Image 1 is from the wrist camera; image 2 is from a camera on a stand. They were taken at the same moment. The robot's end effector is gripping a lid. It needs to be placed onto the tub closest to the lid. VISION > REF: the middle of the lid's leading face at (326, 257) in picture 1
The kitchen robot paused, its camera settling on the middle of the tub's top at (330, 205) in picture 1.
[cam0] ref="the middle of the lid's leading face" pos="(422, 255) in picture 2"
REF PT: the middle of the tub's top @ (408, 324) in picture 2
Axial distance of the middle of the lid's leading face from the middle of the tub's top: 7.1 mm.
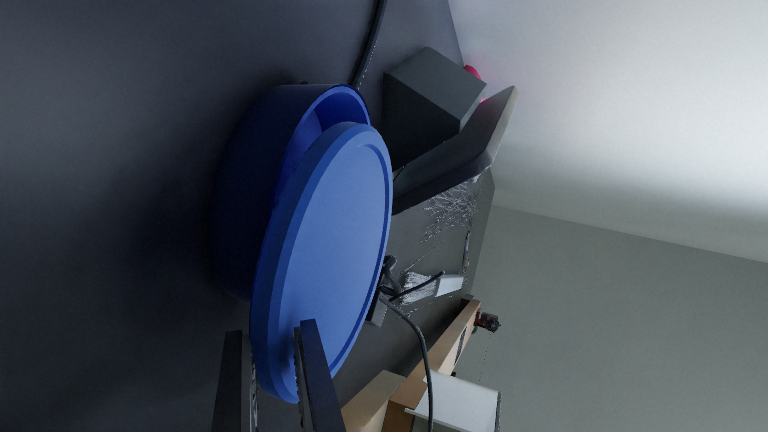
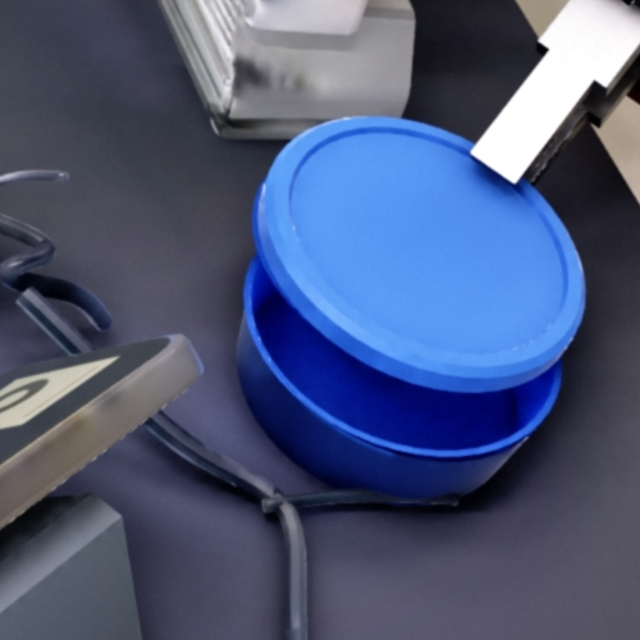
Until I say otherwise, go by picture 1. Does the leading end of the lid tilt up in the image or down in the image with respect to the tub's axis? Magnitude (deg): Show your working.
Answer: Leading end at (326, 257)
10 mm back along its center line: (351, 264)
If it were straight, that would be at (351, 264)
The difference has a component of 0.0 px down in the image
At about 2.8 px/mm, that's 0.0 / 2.8 = 0.0 mm
Its tail end leans asin(0.0 / 10) = 0° that way
Answer: 0°
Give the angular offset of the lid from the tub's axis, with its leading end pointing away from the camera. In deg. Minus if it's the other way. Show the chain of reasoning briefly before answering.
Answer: If it were straight, the lid would be seen about 68° from end-on
It's seen about 68° from end-on
Its tail end leans 68 - 68 = 0°
Answer: 0
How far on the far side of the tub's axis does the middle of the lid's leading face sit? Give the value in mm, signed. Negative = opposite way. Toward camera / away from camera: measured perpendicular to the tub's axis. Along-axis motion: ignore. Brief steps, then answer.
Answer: Picture 1: leading end at (326, 257), tub at (330, 205)
Picture 2: leading end at (422, 255), tub at (408, 324)
Let g be the gap along the axis, d the offset away from picture 1's camera, and s the offset downward in picture 1
s ≈ 19.2 mm
In picture 1 it looks 2.9 mm out along the axis: 0.92 g + 0.39 d - 0.02 s = 2.9
In picture 2 it looks -4.7 mm across the axis (right is positive): -0.81 d - 0.59 s = -4.7
Solving: g = 7.0 mm, d = -8.2 mm
Answer: -8.2
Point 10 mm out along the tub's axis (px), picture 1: (353, 211)
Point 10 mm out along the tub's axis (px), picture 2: (419, 299)
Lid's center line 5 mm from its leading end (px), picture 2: (427, 243)
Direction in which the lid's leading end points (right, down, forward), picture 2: [-0.40, 0.67, 0.63]
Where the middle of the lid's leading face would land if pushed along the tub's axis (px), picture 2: (414, 272)
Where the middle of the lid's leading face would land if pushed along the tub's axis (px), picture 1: (309, 252)
